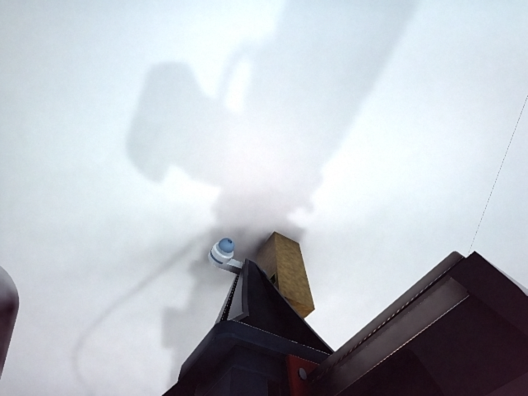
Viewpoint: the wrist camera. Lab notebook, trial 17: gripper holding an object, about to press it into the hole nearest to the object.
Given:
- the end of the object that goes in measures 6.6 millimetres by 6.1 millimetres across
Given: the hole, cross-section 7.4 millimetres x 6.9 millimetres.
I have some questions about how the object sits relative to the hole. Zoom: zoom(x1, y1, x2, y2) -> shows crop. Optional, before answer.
zoom(190, 230, 290, 330)
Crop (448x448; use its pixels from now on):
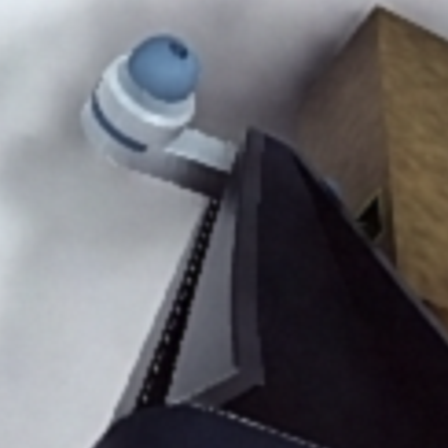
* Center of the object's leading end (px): [331, 212]
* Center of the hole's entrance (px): [367, 226]
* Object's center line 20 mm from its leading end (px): [219, 166]
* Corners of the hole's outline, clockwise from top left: [378, 193], [381, 232], [357, 259], [355, 219]
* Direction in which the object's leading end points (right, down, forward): [0.84, 0.46, 0.30]
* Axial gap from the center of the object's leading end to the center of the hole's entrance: 5.8 mm
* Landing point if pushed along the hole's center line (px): [362, 225]

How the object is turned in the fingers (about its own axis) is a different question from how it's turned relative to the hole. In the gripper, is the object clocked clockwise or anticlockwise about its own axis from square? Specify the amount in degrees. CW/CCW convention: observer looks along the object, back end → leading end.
Can't tell exactly from this view: somewhere between 25° clockwise and 13° anticlockwise. I'd look again from closer, or from another side.

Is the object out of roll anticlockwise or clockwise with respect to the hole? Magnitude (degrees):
Hard to tell from this view: probably between 29° clockwise and 9° anticlockwise. A closer look or another angle would help.

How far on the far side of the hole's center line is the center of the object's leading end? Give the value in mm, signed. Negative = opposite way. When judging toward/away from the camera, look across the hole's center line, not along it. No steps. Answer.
1.9

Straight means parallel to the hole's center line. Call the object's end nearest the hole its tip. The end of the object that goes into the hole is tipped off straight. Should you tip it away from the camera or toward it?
toward

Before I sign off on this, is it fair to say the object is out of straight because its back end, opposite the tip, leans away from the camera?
No
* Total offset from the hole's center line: 2.0 mm
